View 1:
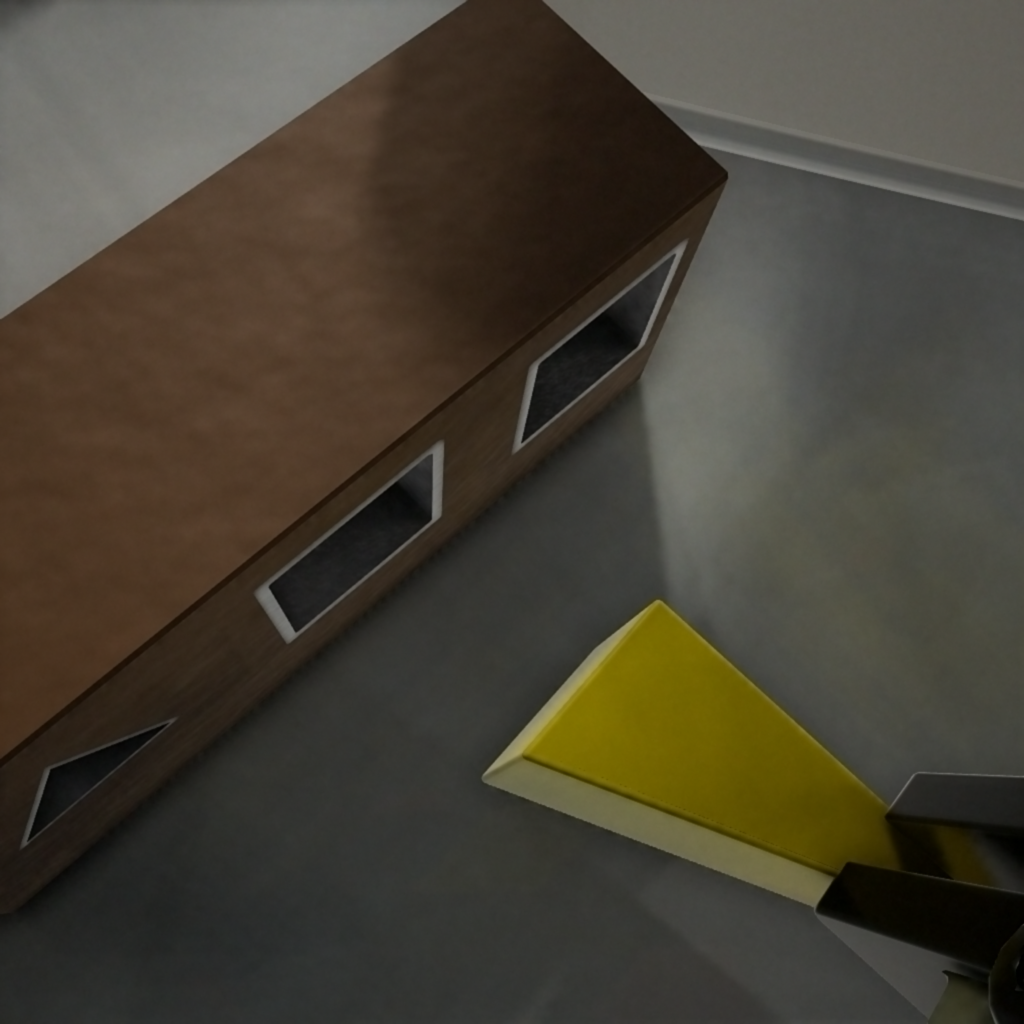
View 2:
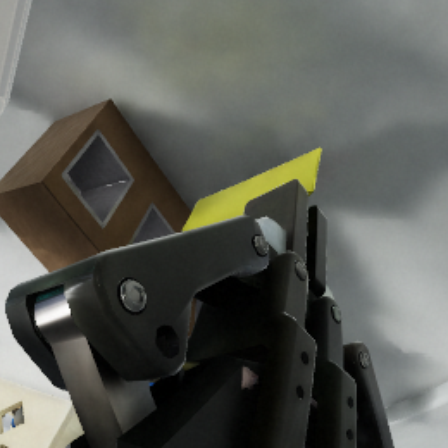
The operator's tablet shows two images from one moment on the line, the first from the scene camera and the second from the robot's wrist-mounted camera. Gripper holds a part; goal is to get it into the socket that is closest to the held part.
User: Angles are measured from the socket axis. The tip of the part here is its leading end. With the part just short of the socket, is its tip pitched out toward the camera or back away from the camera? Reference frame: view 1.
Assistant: Out toward the camera
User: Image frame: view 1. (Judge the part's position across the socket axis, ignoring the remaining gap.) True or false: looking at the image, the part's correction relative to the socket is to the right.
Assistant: False
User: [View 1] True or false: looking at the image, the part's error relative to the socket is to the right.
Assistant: True
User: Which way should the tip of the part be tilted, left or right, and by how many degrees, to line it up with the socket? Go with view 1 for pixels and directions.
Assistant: Right, 4.3 degrees
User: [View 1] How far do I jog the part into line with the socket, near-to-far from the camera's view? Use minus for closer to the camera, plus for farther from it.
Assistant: +7 mm
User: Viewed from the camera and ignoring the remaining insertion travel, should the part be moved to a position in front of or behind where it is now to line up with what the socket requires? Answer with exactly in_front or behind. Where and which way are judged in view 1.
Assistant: behind
